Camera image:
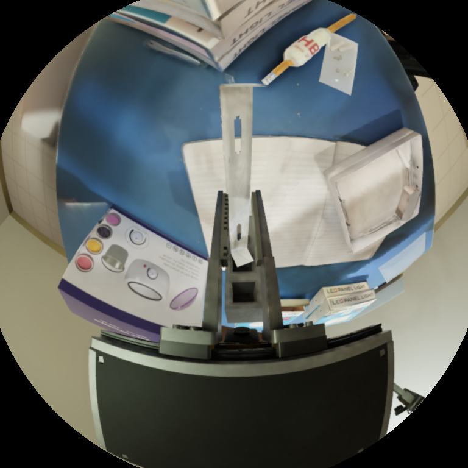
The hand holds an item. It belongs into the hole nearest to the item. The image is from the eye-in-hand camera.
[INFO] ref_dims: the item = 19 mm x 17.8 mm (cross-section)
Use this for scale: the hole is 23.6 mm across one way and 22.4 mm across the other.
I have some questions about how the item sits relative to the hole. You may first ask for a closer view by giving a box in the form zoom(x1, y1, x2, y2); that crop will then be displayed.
zoom(190, 190, 290, 290)
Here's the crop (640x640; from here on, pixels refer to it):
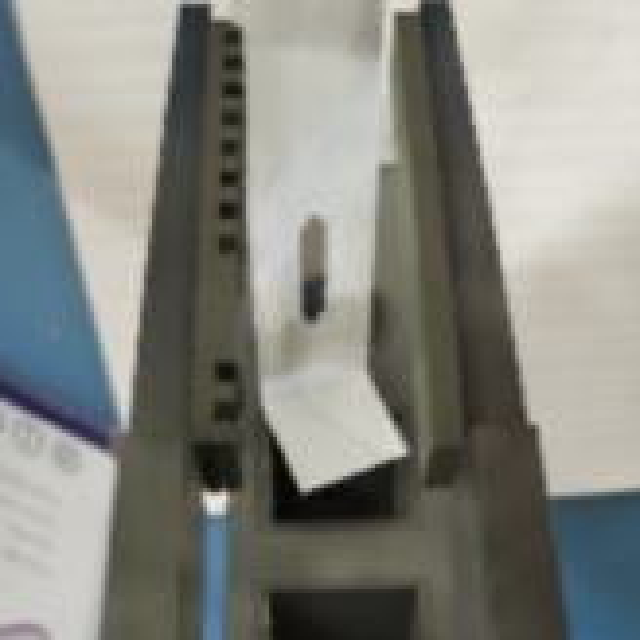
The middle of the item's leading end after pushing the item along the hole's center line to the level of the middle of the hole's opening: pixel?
(334, 453)
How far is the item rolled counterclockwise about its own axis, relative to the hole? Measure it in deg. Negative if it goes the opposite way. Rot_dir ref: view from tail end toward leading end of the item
21
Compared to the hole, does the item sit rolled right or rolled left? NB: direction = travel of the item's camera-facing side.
Right
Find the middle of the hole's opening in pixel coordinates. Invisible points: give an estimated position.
(336, 466)
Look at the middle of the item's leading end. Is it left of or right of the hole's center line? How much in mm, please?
Left, 0.4 mm
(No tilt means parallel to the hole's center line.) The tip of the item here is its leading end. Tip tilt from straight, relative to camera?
8° away from the camera.
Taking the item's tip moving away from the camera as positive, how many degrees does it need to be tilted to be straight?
-8°
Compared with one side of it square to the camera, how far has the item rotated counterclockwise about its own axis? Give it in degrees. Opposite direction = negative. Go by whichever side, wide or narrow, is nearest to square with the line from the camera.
24
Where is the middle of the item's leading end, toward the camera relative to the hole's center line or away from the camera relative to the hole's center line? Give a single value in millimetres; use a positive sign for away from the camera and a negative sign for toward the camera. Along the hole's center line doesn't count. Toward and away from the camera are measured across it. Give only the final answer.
2.7
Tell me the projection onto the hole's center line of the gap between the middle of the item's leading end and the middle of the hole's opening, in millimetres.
6.6 mm
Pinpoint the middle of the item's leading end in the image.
(334, 430)
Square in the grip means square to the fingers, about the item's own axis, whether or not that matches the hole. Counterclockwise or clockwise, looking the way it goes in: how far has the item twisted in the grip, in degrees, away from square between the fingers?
counterclockwise, 22 degrees
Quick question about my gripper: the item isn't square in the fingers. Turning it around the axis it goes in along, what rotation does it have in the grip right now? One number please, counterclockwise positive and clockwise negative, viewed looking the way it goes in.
22°
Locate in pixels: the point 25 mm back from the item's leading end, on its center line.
(336, 344)
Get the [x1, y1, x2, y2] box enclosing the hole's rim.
[267, 413, 410, 522]
